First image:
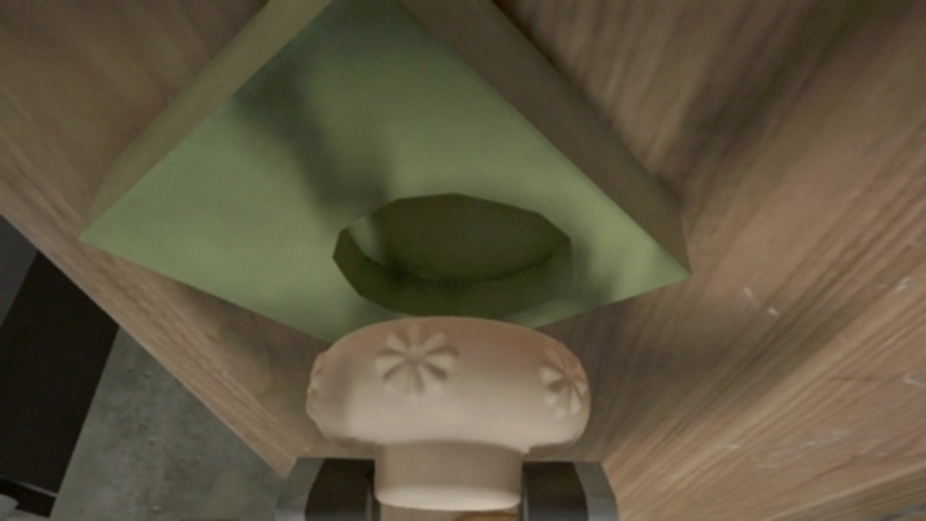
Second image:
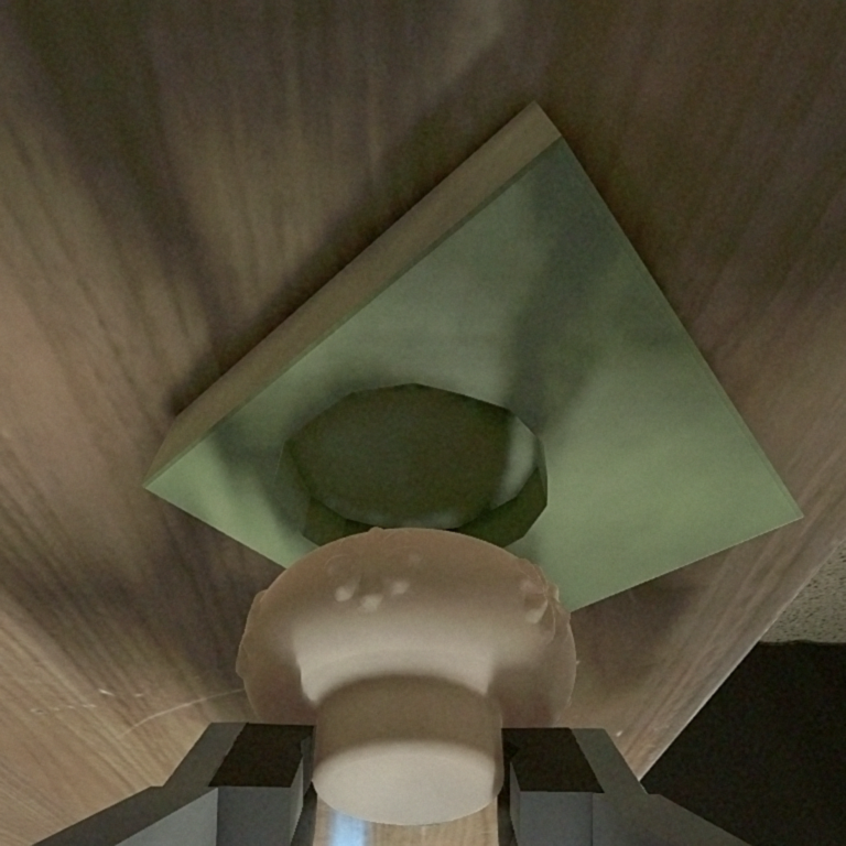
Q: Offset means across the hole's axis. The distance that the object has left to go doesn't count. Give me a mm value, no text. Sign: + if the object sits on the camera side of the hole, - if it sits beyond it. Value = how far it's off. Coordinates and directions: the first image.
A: 5.2
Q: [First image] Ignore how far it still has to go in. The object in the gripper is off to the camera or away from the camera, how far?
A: To the camera, 5.2 mm.
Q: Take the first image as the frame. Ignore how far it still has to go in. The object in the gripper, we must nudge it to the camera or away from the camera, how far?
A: Away from the camera, 5.2 mm.
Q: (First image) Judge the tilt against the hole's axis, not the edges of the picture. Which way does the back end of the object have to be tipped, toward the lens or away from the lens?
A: Toward the lens
